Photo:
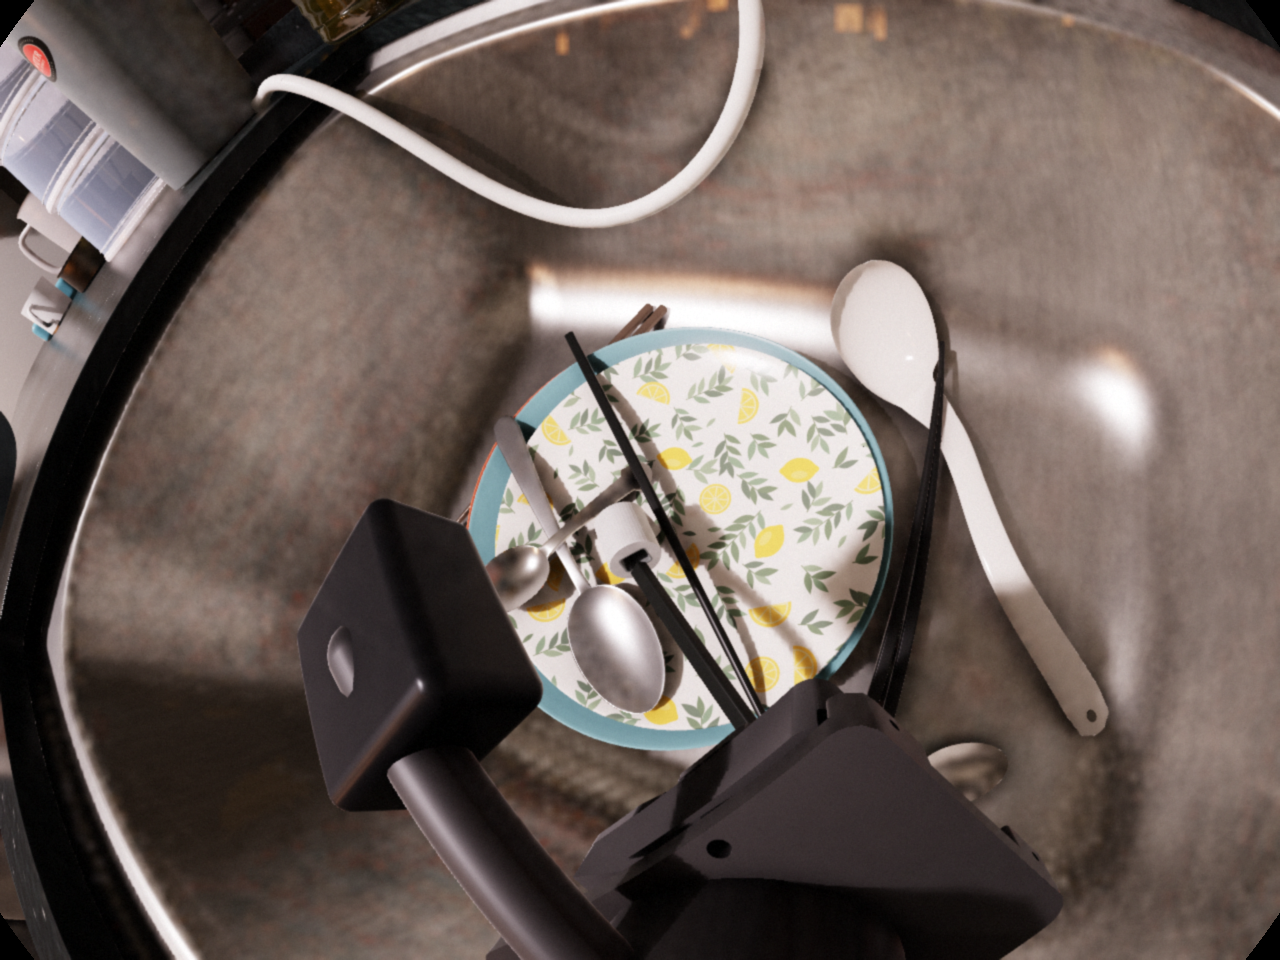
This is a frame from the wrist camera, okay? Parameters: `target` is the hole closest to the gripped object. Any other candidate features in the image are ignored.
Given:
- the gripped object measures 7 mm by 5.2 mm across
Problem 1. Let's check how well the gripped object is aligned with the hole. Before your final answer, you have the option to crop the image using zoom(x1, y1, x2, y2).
zoom(600, 520, 700, 620)
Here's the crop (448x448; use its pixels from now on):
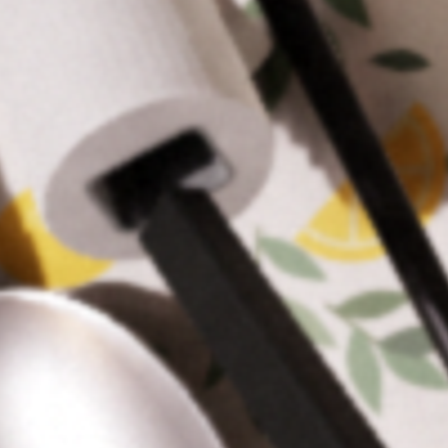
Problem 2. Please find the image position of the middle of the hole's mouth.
(160, 181)
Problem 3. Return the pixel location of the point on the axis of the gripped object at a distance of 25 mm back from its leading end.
(298, 401)
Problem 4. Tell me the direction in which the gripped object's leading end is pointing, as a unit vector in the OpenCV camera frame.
[-0.45, -0.55, 0.70]
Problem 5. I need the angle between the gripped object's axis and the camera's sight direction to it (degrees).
53°
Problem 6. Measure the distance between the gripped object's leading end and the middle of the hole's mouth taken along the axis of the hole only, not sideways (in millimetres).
3 mm
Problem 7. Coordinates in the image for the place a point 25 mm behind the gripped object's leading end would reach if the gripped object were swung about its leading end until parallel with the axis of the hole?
(258, 423)
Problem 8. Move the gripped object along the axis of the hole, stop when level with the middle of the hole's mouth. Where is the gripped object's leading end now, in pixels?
(158, 186)
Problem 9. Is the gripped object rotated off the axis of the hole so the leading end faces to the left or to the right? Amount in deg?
left, 9°
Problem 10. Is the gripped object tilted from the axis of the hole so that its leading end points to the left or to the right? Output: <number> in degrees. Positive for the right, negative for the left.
-9
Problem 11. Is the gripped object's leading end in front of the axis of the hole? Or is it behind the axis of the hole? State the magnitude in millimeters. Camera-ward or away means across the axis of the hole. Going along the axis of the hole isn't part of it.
behind, 1 mm
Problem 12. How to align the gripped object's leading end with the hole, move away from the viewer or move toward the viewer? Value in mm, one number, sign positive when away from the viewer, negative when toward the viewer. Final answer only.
-1
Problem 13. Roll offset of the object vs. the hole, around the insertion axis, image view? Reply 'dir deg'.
ccw 39
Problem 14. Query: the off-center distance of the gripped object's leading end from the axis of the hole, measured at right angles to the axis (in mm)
1 mm
